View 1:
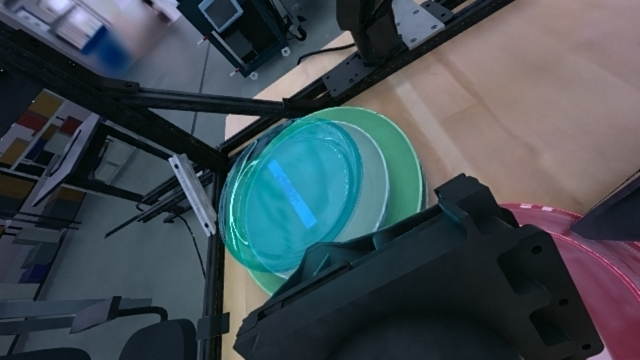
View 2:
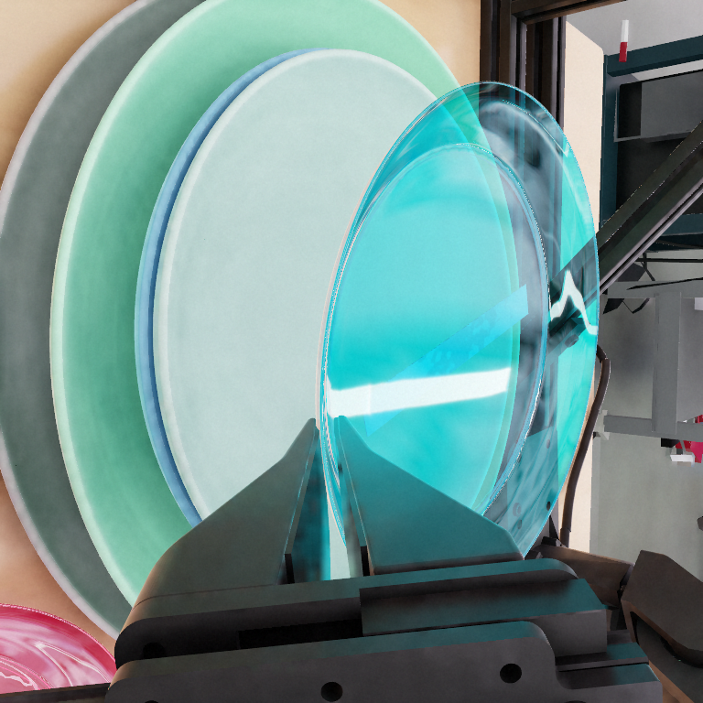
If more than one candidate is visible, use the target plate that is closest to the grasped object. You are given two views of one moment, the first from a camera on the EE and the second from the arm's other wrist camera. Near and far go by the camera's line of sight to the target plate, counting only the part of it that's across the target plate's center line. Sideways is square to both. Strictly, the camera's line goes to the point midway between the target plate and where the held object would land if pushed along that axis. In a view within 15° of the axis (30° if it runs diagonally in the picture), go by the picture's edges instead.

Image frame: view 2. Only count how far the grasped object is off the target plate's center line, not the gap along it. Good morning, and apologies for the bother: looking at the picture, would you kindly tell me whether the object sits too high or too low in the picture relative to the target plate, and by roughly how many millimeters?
Too low, by 5.9 mm
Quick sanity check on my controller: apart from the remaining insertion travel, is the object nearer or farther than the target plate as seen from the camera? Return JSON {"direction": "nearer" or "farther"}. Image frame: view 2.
{"direction": "nearer"}
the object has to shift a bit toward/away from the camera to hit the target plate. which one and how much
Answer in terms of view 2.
away, 17.9 mm
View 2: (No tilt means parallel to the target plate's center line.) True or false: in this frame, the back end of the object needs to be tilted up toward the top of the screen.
True
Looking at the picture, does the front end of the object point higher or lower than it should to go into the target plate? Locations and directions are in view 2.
higher
